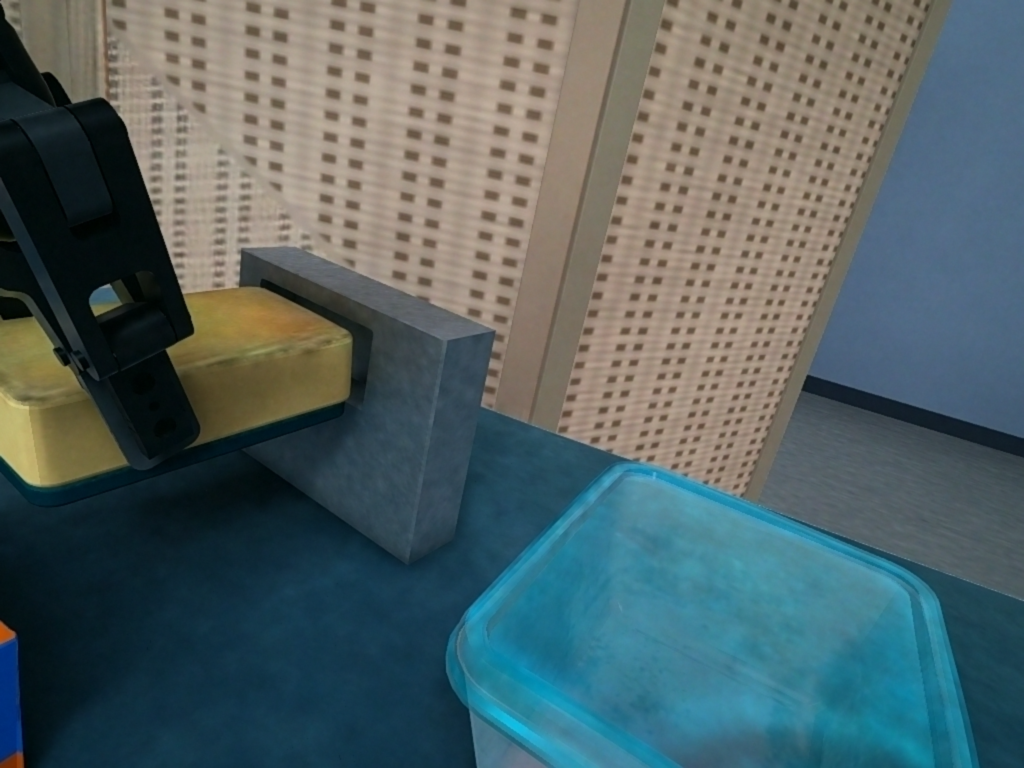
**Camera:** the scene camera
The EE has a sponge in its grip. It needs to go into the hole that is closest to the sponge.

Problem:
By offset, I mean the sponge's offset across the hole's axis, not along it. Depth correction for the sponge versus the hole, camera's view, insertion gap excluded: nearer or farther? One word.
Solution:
farther

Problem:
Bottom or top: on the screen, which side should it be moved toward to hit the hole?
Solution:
top

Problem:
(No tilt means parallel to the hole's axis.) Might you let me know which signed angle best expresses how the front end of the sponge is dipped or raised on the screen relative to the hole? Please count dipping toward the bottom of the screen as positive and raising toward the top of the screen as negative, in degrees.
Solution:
-2°

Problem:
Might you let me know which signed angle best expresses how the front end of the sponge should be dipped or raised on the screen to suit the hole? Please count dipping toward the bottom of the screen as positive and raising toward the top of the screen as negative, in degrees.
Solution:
+2°

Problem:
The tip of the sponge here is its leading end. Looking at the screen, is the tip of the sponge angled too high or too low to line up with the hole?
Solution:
Too high

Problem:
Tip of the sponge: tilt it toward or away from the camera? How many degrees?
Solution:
Away, 4°

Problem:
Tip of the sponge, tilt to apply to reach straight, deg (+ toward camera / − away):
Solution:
-4°
